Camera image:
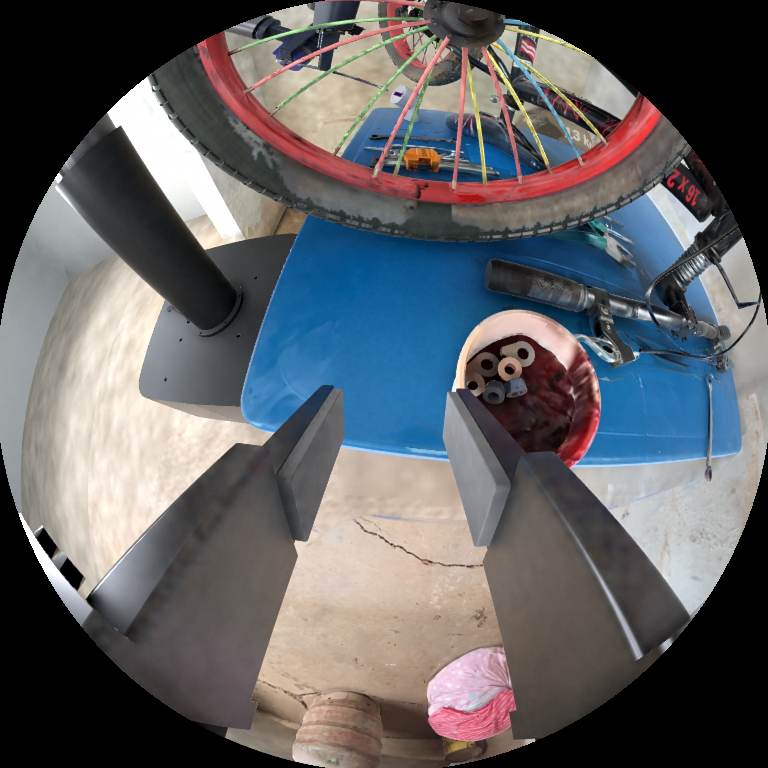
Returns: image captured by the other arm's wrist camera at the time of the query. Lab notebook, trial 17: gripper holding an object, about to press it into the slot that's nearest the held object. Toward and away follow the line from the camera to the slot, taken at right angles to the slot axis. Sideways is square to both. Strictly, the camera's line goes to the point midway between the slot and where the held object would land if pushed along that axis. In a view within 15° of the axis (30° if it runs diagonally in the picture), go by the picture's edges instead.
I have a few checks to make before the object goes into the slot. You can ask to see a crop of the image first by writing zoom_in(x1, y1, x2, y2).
zoom_in(330, 40, 430, 140)
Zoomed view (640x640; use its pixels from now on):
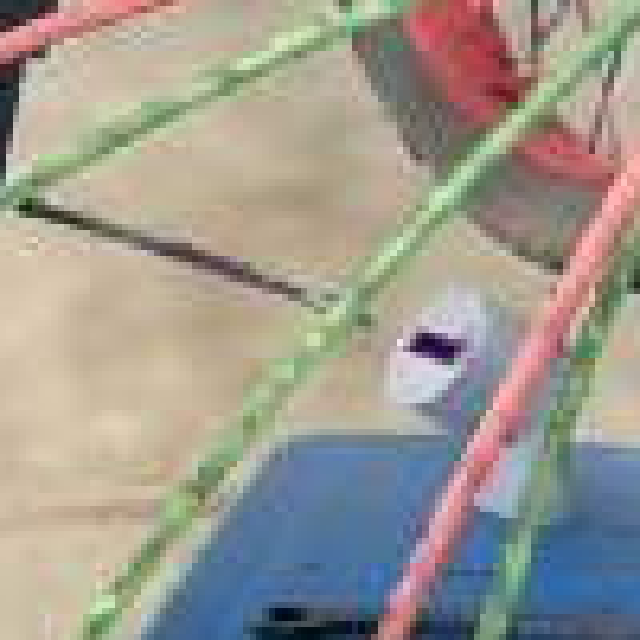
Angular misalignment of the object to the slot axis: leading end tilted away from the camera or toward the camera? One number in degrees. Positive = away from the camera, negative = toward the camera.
1
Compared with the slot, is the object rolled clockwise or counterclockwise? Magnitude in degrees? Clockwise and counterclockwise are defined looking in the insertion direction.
Can't tell exactly from this view: somewhere between 18° clockwise and 21° counterclockwise. I'd look again from closer, or from another side.
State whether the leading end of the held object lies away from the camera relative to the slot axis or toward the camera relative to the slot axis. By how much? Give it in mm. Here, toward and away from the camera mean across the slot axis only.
Unclear from this view: somewhere between 11.0 mm toward and 10.0 mm away. I'd look again from closer, or from another side.
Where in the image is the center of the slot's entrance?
(435, 346)
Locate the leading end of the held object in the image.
(363, 317)
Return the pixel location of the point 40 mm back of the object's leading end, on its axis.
(257, 277)
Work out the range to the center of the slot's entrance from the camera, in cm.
68.5 cm
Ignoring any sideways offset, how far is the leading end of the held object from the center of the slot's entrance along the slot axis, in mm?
29.7 mm
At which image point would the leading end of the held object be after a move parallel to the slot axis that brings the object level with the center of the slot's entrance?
(436, 352)
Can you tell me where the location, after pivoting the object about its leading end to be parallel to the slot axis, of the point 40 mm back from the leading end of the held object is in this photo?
(260, 272)
